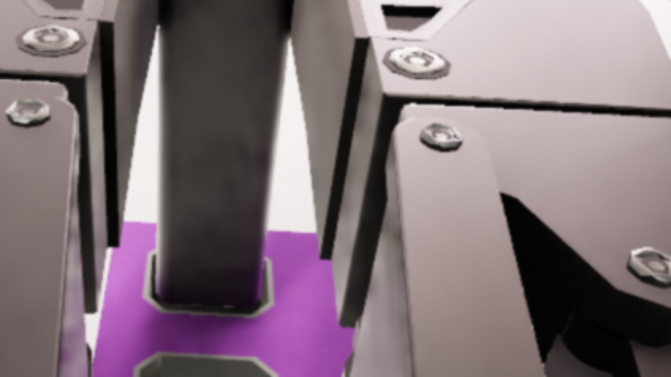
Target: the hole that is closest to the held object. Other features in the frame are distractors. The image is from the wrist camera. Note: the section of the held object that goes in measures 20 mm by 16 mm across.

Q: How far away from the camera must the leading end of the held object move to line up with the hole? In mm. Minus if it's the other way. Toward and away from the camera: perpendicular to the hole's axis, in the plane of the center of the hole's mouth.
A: +4.7
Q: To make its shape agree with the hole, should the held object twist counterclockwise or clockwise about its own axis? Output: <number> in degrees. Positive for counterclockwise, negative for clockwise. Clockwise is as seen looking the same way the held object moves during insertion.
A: 0
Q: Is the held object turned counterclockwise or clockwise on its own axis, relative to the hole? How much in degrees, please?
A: 0 deg
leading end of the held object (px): (208, 288)
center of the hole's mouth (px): (209, 278)
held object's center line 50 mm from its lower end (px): (222, 57)
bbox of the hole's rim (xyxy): [149, 245, 268, 314]
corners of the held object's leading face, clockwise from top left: (167, 264), (250, 269), (251, 313), (163, 308)
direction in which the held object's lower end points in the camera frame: [-0.06, 0.78, 0.63]
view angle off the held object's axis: 48 deg
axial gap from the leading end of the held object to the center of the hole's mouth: 1.5 mm
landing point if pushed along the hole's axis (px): (207, 293)
